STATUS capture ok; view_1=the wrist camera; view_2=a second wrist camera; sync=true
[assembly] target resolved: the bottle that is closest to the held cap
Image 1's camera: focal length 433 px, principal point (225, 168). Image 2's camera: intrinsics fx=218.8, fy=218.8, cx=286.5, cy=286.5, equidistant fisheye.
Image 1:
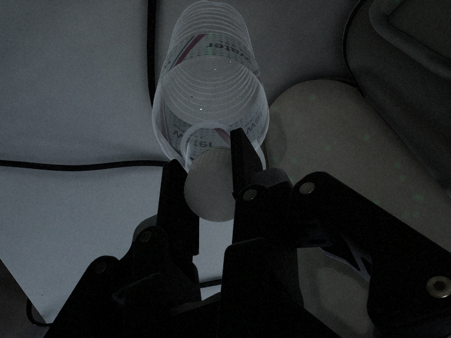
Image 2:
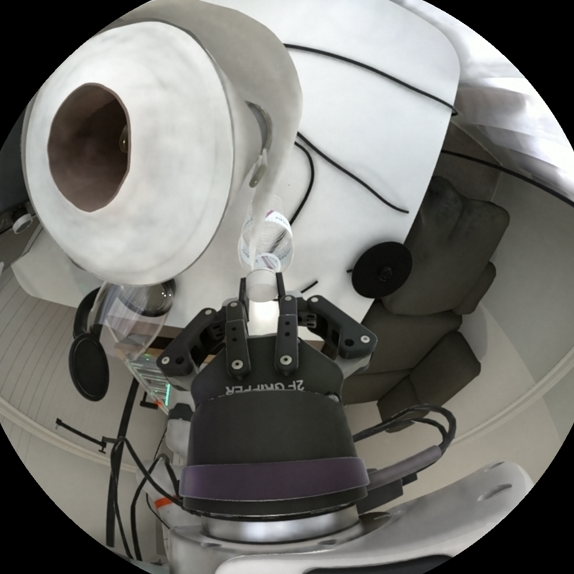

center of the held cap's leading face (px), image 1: (220, 175)
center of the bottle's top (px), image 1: (209, 167)
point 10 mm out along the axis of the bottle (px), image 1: (209, 180)
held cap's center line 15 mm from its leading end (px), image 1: (217, 190)
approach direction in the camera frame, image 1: [-0.03, -0.56, 0.83]
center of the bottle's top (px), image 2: (266, 276)
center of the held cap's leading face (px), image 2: (261, 278)
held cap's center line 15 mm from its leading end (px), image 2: (262, 291)
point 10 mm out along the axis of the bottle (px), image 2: (266, 282)
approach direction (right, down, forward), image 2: [-0.08, -0.62, 0.78]
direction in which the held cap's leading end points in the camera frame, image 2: [-0.11, -0.76, 0.64]
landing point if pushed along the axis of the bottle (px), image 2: (261, 274)
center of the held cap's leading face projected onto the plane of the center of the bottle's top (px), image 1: (220, 167)
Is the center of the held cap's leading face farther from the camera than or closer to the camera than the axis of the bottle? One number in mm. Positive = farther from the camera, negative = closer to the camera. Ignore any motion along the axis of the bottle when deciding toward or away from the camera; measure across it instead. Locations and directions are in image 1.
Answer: +0.2
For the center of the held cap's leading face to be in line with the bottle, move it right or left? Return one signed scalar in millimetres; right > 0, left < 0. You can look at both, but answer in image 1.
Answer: -4.8
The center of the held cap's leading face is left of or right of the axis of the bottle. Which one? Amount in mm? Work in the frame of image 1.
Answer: right, 4.8 mm
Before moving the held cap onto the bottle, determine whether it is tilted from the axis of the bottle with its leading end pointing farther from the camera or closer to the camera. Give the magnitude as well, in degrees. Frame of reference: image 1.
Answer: farther, 9 degrees
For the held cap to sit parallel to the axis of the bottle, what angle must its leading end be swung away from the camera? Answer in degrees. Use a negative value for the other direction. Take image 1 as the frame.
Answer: -9
